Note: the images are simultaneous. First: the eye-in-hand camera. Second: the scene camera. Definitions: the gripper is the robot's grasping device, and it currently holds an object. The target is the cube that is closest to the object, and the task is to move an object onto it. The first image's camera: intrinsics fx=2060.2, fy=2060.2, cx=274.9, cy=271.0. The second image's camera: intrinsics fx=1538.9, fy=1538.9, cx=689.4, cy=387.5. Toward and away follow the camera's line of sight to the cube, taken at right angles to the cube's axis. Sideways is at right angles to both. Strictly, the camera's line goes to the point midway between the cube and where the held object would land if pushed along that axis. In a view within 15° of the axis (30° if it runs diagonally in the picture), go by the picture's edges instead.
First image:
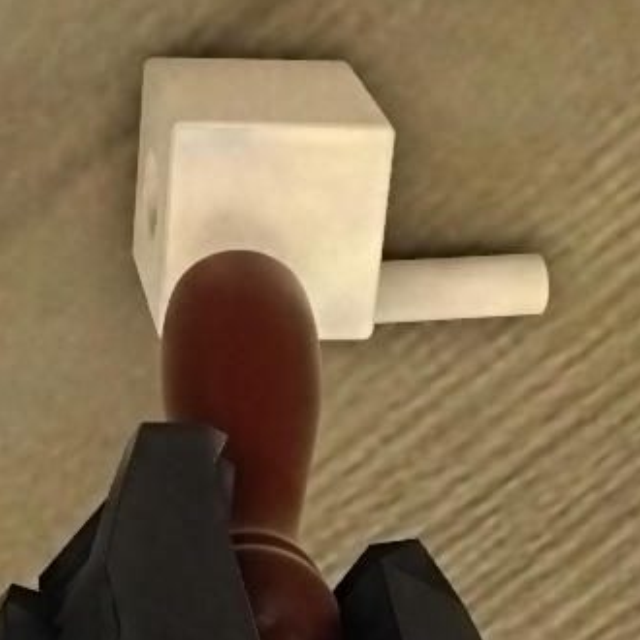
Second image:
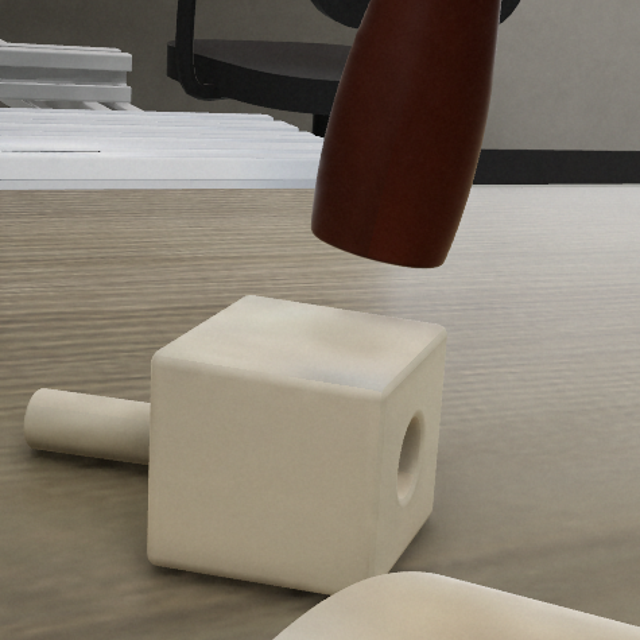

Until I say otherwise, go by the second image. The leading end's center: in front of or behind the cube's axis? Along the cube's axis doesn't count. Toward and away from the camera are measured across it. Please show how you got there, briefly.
The second image: leading end at [377, 249], cube at [309, 334]
The first image: leading end at [238, 308], cube at [277, 239]
Let g be the gap along the axis, d the offset away from the second image's camera, and s the offset to the right in the second image
s ≈ 7.7 mm
In the second image it looks 11.4 mm out along the axis: 0.96 g + 0.28 d - 0.01 s = 11.4
In the first image it looks 5.7 mm out along the axis: 0.44 g + 0.88 d - 0.16 s = 5.7
Solving: g = 11.3 mm, d = 2.2 mm
Answer: behind

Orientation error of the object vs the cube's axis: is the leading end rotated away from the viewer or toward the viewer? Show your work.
If it were straight, the object would be seen about 77° from end-on
It's seen about 79° from end-on
Its tail end leans 79 - 77 = 2° away from the viewer, so its leading end points toward the viewer
Answer: toward

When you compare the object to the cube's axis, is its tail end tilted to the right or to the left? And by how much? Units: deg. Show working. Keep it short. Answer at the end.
Leading end at [377, 249]
20 mm back along its center line: [415, 96]
If it were straight, that would be at [388, 92]
The difference has a component of 27.3 px to the right
At about 8.21 px/mm, that's 27.3 / 8.21 = 3.3 mm
Its tail end leans asin(3.3 / 20) = 9° that way, so its leading end points to the left
Answer: 9° right
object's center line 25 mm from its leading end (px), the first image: [242, 418]
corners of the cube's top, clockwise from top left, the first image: [173, 128], [398, 130], [374, 343], [158, 345]
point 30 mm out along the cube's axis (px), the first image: [326, 344]
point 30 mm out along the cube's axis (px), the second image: [323, 98]
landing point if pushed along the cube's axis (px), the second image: [371, 334]
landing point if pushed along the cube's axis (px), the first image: [223, 269]
